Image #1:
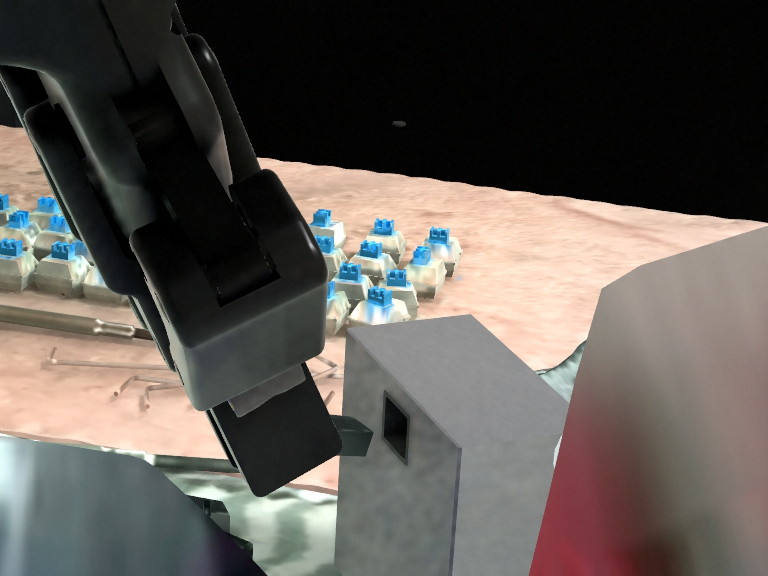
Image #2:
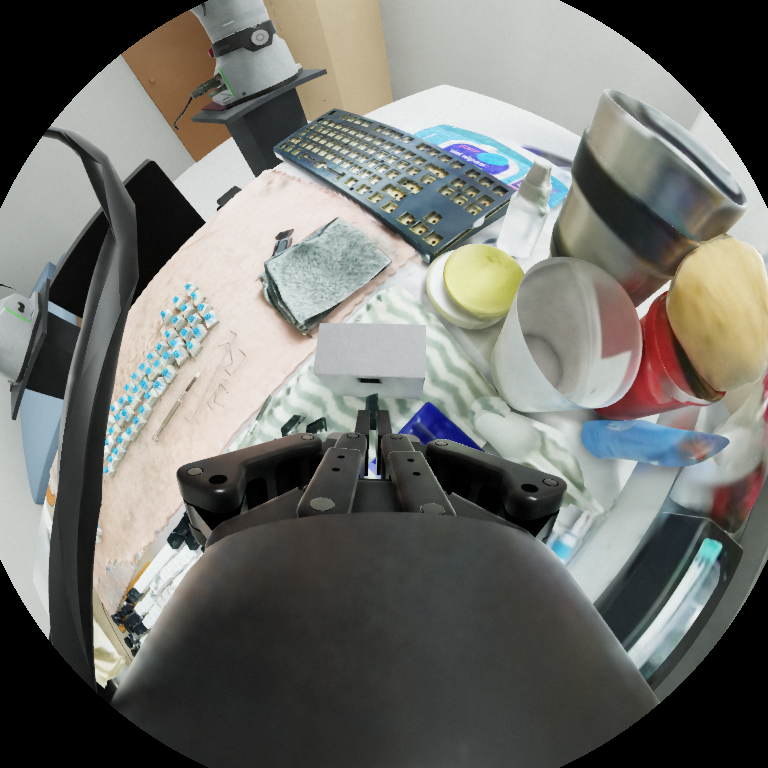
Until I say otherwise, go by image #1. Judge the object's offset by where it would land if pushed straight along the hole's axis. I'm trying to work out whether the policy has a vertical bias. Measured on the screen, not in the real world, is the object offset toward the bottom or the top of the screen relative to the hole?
Bottom
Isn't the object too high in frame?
No
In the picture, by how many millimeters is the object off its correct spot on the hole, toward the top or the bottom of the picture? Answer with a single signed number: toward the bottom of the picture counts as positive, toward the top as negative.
+1.7 mm
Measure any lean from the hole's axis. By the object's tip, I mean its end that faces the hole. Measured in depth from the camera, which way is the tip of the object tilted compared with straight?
Away from the camera
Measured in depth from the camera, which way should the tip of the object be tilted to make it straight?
Toward the camera
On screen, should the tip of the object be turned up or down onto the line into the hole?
up
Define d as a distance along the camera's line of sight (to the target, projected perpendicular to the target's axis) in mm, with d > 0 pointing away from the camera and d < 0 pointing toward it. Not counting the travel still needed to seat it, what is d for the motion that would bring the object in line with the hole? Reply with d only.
3.2
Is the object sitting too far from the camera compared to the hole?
No
